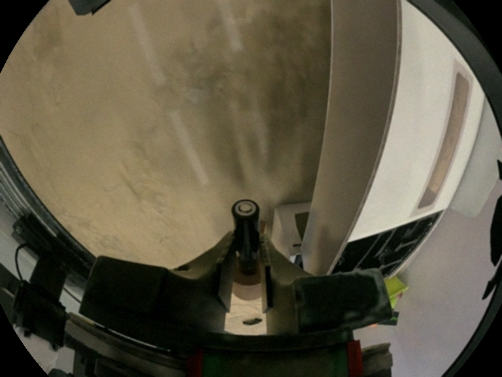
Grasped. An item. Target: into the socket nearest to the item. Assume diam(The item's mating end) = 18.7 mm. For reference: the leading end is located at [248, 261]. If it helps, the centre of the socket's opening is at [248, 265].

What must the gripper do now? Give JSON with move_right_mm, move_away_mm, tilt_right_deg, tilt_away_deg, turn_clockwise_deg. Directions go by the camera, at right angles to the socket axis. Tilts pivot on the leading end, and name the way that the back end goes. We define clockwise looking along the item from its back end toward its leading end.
{"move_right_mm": 0.3, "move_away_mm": -0.6, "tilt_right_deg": 1, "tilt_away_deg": 0, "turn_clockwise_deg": 0}

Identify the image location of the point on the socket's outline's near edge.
[248, 275]

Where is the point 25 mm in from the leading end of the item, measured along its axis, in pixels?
[247, 245]

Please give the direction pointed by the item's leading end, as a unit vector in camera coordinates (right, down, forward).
[0.01, 0.79, 0.61]

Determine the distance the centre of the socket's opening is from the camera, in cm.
17.7 cm

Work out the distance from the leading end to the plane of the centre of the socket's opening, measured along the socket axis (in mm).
6.3

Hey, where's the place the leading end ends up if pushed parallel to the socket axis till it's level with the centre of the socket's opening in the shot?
[248, 264]

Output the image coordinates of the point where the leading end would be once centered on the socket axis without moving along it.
[248, 261]

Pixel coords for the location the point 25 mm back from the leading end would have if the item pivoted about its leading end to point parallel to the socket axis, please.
[247, 245]
